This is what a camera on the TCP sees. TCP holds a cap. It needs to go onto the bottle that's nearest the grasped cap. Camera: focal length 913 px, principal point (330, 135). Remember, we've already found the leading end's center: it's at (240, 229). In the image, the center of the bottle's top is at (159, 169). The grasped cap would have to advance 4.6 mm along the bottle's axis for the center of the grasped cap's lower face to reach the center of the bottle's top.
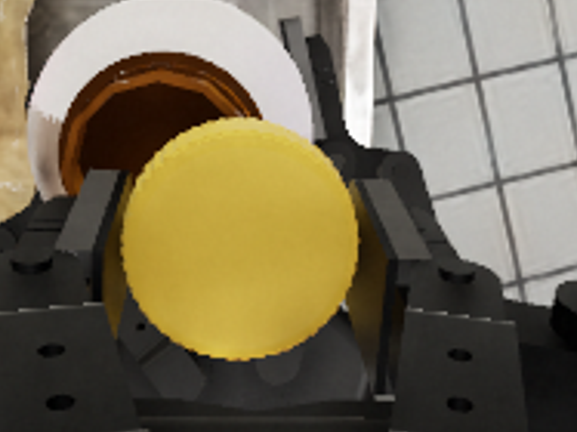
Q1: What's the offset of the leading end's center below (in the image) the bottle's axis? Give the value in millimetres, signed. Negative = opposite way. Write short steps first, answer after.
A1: Leading end at (240, 229), bottle at (159, 169)
Gap along the axis ≈ 4.6 mm
Pushed straight on, it lands at (240, 222)
Its miss has a component of 55.2 px down in the image
Scale that way ≈ 5.47 px/mm
Offset = 55.2 / 5.47 = 10.1 mm
So: 10.1

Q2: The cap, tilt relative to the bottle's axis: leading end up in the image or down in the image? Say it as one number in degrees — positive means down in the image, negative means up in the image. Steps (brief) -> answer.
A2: Leading end at (240, 229)
10 mm back along its center line: (241, 243)
If it were straight, that would be at (241, 243)
The difference has a component of 0.2 px up in the image
At about 5.89 px/mm, that's 0.2 / 5.89 = 0.0 mm
Its rear end leans asin(0.0 / 10) = 0° that way
So: 0

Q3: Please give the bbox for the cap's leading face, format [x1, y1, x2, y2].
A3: [125, 117, 351, 337]

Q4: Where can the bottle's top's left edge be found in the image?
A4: (61, 171)

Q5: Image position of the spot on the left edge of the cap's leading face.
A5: (125, 232)

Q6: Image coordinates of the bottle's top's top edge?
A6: (157, 73)

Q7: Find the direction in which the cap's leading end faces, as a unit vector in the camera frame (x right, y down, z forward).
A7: [-0.12, -0.14, 0.98]

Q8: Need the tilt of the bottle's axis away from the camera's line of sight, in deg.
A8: 11°

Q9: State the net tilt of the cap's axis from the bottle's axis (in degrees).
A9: 0°
